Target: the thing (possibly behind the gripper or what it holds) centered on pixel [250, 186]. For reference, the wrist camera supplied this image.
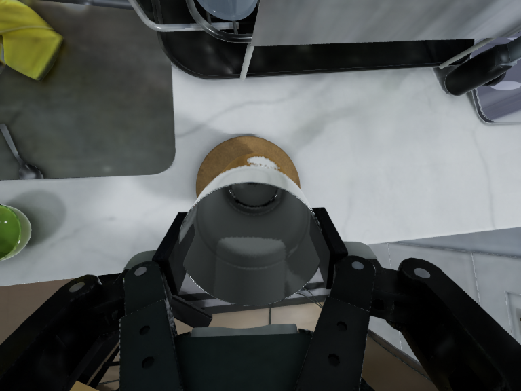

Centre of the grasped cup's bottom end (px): x=254, y=184
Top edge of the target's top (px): x=251, y=135
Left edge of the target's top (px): x=196, y=185
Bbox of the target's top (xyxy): [196, 136, 300, 240]
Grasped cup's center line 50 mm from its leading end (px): x=253, y=208
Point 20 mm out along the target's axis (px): x=254, y=183
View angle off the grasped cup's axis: 18°
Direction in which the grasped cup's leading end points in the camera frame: [-0.01, -0.36, 0.93]
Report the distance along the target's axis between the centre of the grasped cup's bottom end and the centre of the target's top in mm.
Unclear from nearly end-on: about 14 to 37 mm. A side view would settle it.
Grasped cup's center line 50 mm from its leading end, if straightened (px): x=268, y=172
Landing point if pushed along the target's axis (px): x=250, y=187
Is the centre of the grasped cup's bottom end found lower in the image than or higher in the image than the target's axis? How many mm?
Lower, 0.4 mm
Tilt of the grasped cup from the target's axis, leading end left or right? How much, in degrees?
Right, 10°
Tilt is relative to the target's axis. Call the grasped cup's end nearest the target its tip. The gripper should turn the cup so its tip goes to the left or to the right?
So the tip goes to the left.
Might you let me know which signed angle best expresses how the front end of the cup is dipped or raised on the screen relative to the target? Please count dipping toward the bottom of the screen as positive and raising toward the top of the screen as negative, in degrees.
-27°
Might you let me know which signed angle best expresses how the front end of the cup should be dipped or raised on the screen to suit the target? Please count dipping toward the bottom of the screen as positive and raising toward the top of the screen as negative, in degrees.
+27°
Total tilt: 29°
